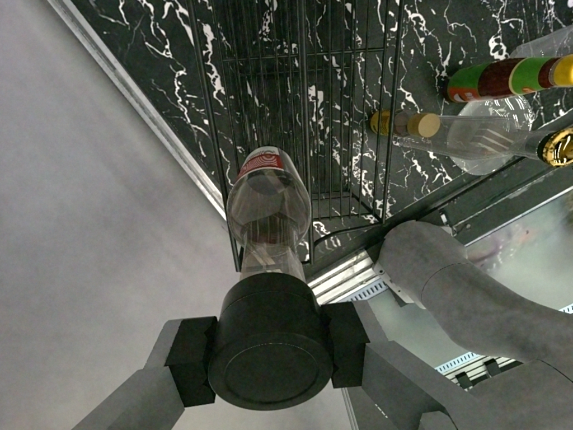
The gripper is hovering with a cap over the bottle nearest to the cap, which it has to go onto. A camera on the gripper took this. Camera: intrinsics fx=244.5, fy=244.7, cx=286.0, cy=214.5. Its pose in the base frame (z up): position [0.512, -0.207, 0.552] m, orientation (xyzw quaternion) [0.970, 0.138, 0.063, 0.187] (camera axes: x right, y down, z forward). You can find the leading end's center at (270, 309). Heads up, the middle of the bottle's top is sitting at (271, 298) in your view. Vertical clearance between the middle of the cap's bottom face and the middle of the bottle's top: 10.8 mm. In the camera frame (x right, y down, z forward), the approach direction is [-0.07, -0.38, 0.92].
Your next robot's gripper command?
Swing the cap's back end 2.5° to the near side, pivoting on its leading end. Move the cap 1 mm right and 5 mm to the far side. Then slide it straight on.
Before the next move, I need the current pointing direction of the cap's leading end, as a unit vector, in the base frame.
[-0.02, 0.04, -1.00]
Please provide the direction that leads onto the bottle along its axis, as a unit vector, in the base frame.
[0.00, 0.00, -1.00]
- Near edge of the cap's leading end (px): (269, 271)
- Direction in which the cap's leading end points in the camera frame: [-0.08, -0.42, 0.90]
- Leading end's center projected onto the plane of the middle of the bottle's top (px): (269, 289)
